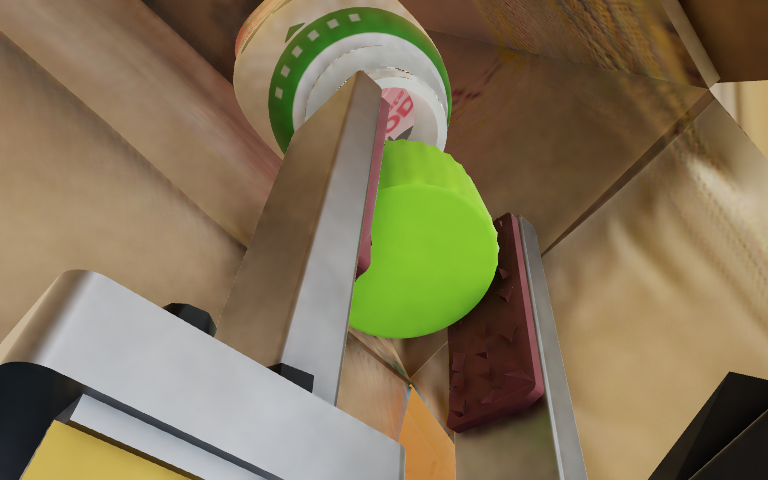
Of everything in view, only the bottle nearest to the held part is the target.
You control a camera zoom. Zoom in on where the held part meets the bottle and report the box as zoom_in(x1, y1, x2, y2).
zoom_in(170, 0, 550, 380)
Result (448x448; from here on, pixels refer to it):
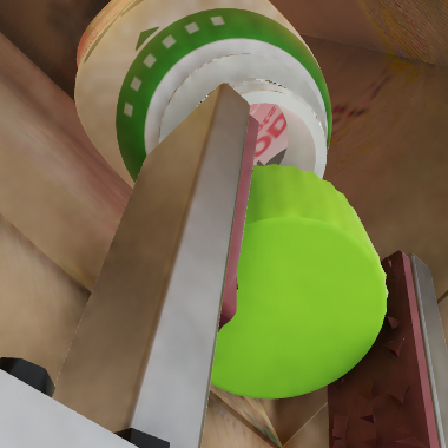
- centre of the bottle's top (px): x=261, y=160
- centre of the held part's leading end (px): x=264, y=259
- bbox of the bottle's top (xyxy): [195, 91, 325, 224]
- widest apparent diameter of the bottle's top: 138 px
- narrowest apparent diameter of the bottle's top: 127 px
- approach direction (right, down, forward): [-0.22, -0.39, 0.89]
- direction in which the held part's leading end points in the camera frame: [-0.12, -0.51, 0.85]
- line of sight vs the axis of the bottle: 19 deg
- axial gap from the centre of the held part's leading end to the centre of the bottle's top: 23.3 mm
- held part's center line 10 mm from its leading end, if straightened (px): x=281, y=284

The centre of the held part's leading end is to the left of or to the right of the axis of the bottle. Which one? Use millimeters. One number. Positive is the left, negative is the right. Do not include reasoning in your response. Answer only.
+5.0

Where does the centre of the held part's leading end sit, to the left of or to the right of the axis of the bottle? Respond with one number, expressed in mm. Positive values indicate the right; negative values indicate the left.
-5.0

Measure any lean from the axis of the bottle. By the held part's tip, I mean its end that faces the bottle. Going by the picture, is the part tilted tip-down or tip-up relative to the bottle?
tip-up

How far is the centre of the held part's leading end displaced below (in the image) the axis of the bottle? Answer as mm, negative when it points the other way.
+9.9

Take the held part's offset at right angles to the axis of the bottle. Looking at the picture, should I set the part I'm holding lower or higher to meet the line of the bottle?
higher

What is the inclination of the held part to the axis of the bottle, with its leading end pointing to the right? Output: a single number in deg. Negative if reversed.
+6

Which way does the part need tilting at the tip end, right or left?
Left
